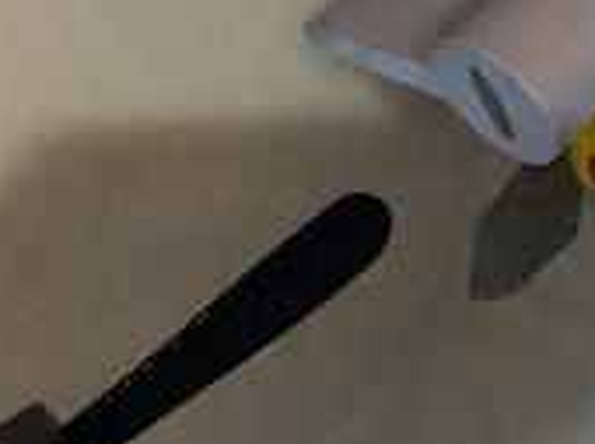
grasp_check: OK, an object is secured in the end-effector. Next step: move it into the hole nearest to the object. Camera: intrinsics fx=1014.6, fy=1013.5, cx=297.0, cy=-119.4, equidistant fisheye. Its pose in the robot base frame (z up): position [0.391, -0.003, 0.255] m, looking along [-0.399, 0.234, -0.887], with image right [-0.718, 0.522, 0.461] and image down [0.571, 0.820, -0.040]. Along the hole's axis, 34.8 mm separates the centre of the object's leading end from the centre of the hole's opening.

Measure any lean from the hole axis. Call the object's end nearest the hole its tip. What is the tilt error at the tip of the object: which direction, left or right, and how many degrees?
Right, 4°
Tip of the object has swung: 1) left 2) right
2
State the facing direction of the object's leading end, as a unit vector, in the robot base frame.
[-1.00, 0.06, 0.04]
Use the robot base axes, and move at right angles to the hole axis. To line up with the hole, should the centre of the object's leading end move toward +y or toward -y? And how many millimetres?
+y, 2.2 mm
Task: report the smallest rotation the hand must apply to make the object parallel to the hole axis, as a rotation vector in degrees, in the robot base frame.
[0, -2, 4]
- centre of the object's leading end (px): (386, 206)
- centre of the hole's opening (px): (492, 104)
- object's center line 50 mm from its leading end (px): (197, 356)
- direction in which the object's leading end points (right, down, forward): [0.77, -0.52, 0.38]
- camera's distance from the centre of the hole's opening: 23.0 cm
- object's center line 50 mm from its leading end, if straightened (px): (210, 370)
